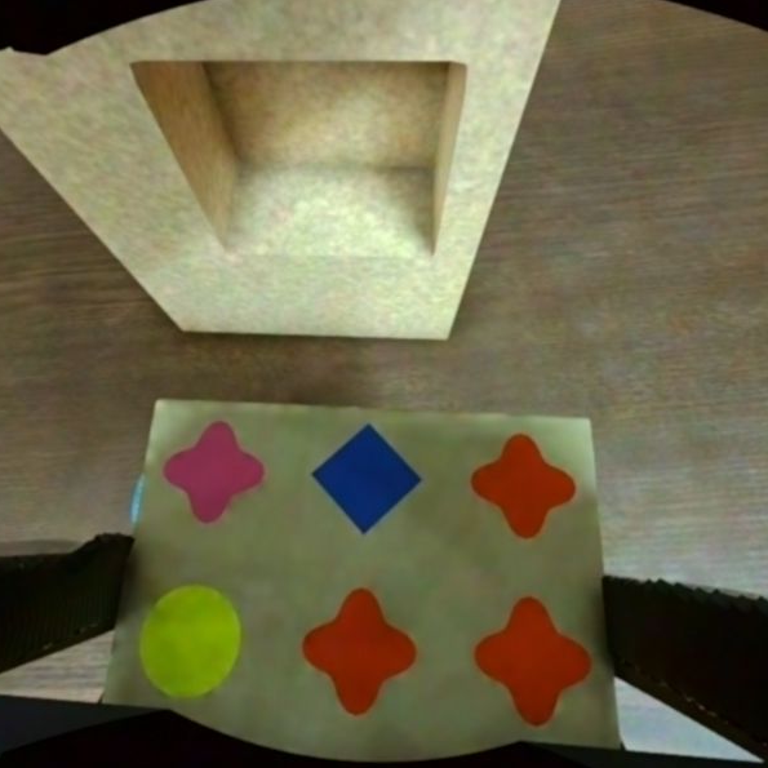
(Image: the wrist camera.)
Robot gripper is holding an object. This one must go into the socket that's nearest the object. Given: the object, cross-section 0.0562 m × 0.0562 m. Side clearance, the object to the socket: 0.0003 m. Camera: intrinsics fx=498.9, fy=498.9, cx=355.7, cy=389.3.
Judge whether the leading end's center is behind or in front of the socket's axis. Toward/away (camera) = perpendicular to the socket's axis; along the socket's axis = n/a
in front
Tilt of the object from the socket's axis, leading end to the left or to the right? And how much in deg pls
0.2 deg right
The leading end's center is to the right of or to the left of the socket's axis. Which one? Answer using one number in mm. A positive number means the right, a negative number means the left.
14.2
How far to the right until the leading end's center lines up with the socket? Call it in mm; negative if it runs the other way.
-14.2
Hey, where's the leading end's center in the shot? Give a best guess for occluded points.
[370, 445]
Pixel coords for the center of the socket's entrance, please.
[315, 182]
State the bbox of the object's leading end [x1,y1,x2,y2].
[156, 391, 593, 475]
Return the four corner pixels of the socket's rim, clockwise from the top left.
[123, 59], [472, 60], [433, 258], [224, 253]
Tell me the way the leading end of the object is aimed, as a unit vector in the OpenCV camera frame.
[0.06, -0.95, 0.31]
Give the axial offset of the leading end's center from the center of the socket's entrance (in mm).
56.9
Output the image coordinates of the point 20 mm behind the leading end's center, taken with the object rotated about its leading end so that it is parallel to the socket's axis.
[364, 563]
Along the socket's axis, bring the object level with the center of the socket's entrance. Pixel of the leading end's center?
[382, 181]
